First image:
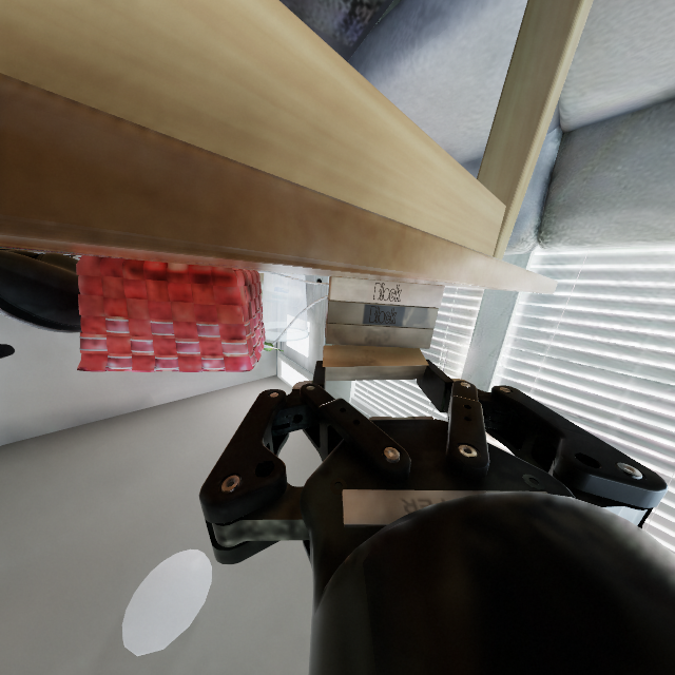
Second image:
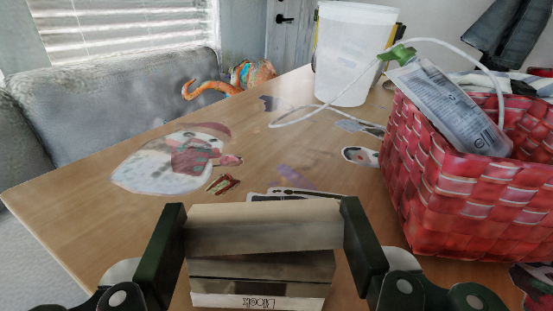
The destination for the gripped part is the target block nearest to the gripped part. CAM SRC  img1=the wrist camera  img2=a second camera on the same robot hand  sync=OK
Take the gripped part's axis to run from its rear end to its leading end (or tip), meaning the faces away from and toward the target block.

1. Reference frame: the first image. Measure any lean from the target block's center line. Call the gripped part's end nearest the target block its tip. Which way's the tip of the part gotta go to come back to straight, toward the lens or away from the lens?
Away

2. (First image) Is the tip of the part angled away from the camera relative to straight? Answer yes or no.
no

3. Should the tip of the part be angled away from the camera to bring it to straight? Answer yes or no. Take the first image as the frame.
yes

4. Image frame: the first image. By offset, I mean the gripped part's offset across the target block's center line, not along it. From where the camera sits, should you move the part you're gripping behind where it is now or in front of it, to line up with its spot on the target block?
Behind

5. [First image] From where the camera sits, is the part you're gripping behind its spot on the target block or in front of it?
In front

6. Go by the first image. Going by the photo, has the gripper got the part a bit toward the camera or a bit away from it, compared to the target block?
A bit toward the camera, 4.5 mm.
